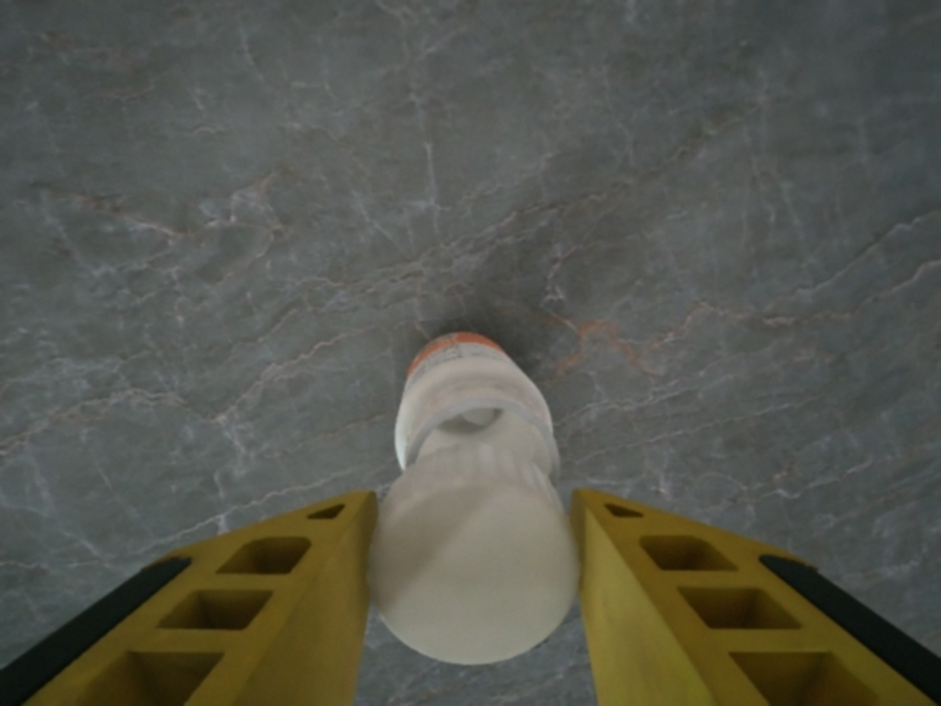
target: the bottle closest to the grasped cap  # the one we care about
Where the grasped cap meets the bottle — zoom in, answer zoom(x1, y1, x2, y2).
zoom(370, 346, 730, 706)
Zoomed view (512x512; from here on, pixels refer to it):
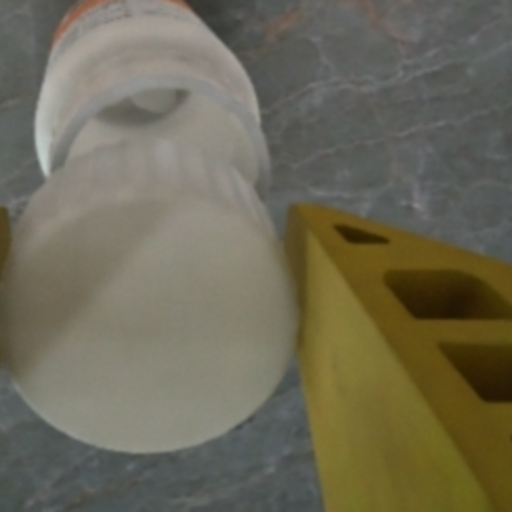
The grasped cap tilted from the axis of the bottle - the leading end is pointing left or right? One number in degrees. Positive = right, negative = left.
+3
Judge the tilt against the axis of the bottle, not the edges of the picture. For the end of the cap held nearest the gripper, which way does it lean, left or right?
left
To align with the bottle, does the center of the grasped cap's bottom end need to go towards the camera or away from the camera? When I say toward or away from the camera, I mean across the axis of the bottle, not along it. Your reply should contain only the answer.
towards
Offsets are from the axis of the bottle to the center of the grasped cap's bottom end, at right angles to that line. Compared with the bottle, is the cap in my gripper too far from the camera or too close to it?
It's too far from the camera.
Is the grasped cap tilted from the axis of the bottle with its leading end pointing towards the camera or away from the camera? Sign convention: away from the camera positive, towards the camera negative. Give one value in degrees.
0
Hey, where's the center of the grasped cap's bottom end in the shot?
x=145, y=261
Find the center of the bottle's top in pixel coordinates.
x=162, y=182
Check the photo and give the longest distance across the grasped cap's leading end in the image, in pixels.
265 px
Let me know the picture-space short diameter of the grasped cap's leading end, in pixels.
236 px
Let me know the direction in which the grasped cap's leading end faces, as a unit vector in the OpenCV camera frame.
[-0.02, -0.19, 0.98]
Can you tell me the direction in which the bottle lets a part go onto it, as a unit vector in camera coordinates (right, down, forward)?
[-0.08, -0.18, 0.98]
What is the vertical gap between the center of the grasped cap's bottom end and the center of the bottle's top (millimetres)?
2.7 mm
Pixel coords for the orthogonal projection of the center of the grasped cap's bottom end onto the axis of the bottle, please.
x=164, y=190
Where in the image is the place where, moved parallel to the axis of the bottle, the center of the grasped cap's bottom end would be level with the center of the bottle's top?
x=143, y=251
